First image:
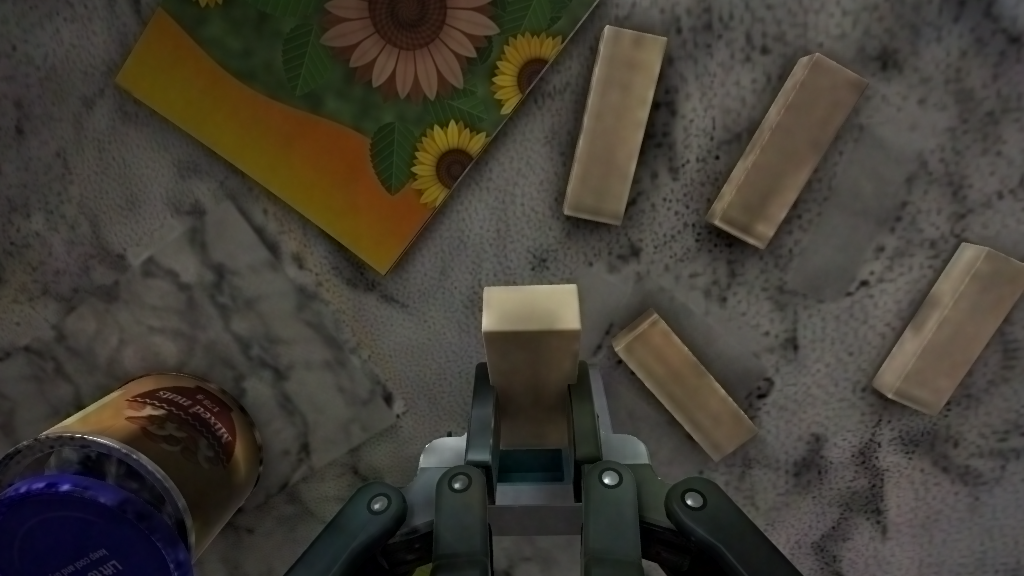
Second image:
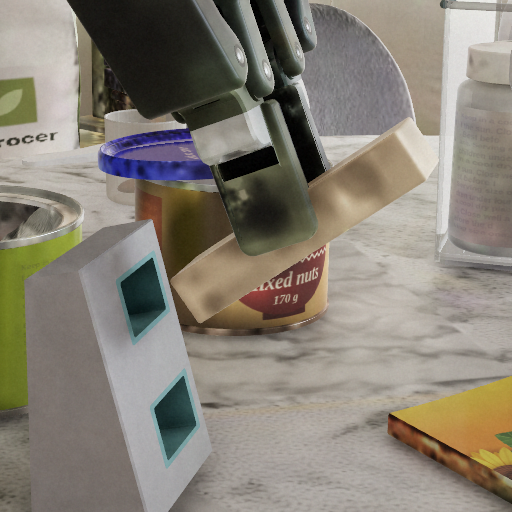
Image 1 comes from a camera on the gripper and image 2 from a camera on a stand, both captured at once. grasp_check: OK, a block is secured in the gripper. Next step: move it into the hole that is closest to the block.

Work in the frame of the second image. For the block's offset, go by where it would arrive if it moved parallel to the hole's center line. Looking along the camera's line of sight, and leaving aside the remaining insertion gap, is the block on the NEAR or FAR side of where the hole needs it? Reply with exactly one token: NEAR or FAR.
NEAR

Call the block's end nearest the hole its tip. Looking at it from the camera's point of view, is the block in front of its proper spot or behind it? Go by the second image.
front

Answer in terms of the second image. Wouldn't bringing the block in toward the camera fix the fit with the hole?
No

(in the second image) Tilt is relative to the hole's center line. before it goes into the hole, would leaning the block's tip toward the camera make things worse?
no

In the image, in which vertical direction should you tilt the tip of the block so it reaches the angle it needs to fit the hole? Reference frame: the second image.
Up

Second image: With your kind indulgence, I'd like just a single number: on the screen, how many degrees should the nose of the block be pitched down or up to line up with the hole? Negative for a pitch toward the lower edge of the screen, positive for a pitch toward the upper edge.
+21.4°

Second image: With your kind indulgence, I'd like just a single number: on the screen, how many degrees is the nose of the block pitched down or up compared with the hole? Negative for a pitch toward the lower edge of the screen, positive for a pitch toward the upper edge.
-21.4°
